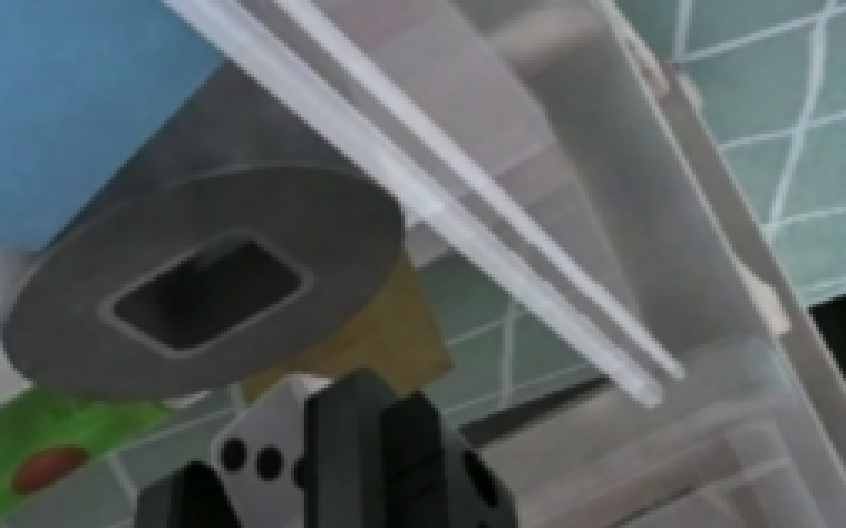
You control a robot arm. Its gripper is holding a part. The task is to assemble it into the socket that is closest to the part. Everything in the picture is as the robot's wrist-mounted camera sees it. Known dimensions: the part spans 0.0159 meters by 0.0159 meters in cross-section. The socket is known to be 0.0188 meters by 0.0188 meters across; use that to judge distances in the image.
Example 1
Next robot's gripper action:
Swing the part's rear end 6° left, pivoting on its leading end. Roll it 15° clockwise, as seen from its rear end. Move the part 4 mm left. Then push it straight in.

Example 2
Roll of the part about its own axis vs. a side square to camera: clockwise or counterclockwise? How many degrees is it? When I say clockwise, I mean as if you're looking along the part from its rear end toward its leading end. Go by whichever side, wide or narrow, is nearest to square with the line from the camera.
counterclockwise, 31°

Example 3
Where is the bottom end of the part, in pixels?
(286, 412)

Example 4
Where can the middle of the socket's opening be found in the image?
(208, 296)

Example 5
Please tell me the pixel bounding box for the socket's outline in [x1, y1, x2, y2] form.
[101, 229, 310, 355]

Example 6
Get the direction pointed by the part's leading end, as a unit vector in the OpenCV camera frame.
[-0.40, -0.82, 0.42]

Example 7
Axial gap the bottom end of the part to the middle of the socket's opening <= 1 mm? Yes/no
no

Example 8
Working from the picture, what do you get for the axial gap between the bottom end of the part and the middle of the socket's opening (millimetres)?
18 mm

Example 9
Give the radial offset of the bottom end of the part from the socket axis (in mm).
4 mm
